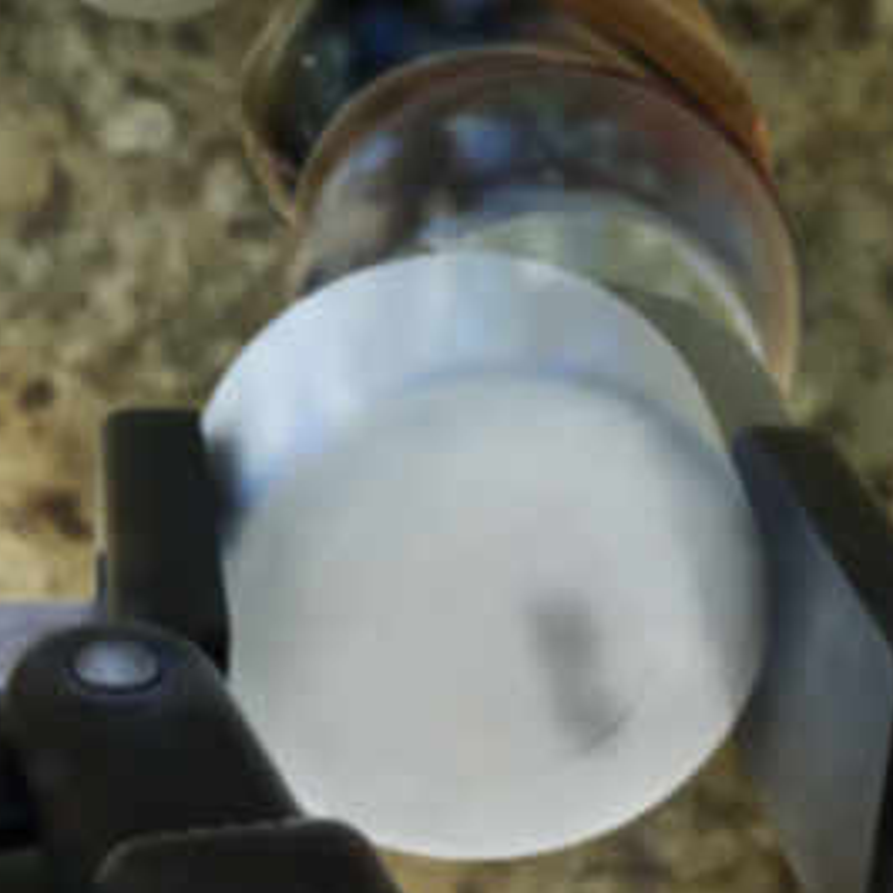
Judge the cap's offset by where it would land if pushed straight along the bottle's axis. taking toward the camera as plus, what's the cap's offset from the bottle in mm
+8 mm
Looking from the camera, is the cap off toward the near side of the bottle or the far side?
Near side
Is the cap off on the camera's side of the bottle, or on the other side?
the camera's side
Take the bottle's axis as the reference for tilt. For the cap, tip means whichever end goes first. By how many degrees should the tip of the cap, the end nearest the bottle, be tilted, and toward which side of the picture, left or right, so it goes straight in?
4.1° to the right
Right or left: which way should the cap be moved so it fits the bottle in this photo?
right
